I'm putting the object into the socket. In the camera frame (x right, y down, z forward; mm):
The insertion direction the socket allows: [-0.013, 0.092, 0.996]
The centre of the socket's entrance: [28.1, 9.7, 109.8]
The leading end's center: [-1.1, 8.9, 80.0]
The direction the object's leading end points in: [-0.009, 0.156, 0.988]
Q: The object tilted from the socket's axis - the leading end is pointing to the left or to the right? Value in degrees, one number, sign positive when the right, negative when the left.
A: 0
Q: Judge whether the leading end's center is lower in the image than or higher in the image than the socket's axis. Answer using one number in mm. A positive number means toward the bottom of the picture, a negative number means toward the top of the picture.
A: 2
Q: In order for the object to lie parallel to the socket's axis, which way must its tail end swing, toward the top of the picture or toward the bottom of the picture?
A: Down
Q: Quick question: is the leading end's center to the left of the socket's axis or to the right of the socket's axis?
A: Left
